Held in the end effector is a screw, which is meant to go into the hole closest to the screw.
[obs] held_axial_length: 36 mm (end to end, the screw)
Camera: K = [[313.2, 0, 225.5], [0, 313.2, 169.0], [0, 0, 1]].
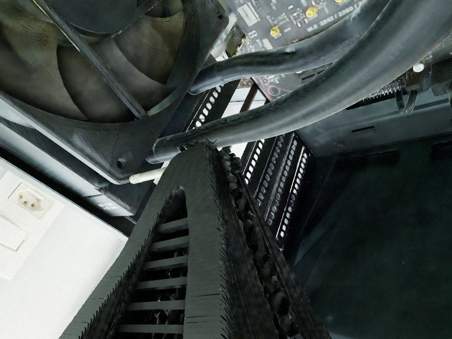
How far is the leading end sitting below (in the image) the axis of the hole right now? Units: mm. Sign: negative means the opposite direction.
7.0
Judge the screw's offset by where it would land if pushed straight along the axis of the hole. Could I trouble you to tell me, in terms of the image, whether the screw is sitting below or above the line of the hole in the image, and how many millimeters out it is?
Below, 7.0 mm
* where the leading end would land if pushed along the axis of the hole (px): (130, 180)
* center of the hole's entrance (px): (121, 164)
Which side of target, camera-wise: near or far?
Far.
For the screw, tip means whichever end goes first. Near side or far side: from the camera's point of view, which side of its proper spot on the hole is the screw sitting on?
Far side
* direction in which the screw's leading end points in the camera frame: [-0.71, 0.15, 0.69]
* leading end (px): (132, 179)
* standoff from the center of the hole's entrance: 1.5 mm
